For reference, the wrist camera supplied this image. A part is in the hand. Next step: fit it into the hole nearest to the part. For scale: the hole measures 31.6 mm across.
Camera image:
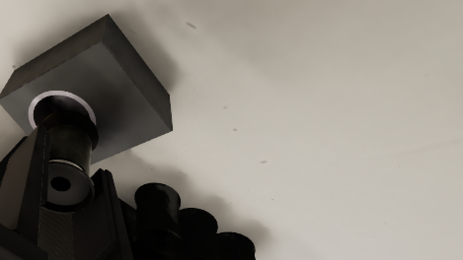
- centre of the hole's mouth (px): (61, 119)
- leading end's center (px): (69, 134)
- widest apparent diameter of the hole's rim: 59 px
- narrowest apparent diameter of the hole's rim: 46 px
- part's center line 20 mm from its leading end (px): (64, 164)
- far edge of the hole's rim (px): (55, 140)
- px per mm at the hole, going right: 1.9
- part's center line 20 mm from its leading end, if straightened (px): (61, 163)
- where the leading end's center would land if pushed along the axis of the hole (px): (71, 127)
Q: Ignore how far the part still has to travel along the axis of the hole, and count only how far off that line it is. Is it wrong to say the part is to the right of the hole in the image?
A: No
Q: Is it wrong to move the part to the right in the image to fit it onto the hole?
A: Yes
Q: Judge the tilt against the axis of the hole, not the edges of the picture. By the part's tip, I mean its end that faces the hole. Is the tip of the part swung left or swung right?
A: It's swung left.
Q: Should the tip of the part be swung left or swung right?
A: It should be swung right.
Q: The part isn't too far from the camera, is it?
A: Yes, it is.
